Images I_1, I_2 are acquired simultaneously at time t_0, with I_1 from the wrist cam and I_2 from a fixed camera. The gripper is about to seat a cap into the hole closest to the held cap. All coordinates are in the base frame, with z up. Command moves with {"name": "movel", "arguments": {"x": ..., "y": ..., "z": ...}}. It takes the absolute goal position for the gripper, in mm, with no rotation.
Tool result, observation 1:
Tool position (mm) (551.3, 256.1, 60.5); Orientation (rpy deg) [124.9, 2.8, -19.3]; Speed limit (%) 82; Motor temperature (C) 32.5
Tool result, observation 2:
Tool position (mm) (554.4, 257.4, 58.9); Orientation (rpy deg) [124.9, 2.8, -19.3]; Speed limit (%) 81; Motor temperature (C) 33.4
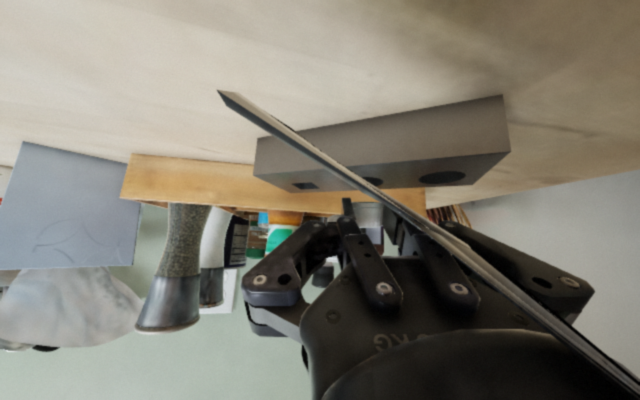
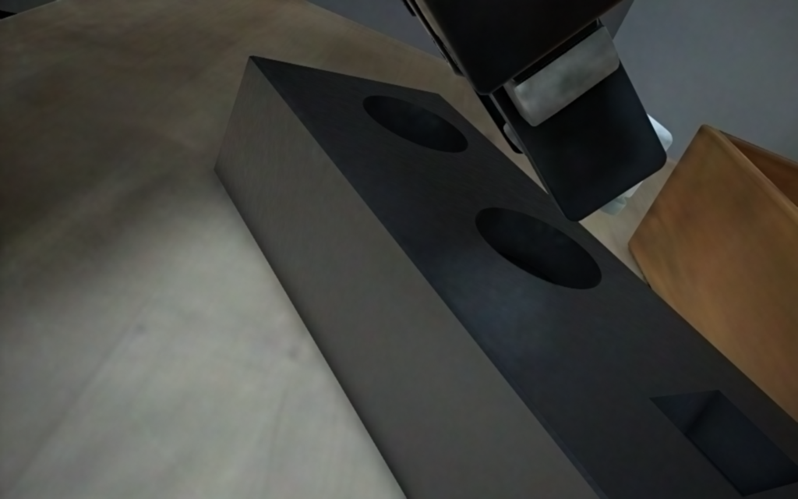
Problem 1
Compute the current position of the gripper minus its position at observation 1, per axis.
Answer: (3.1, 1.3, -1.6)

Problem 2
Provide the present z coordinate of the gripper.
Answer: 58.9
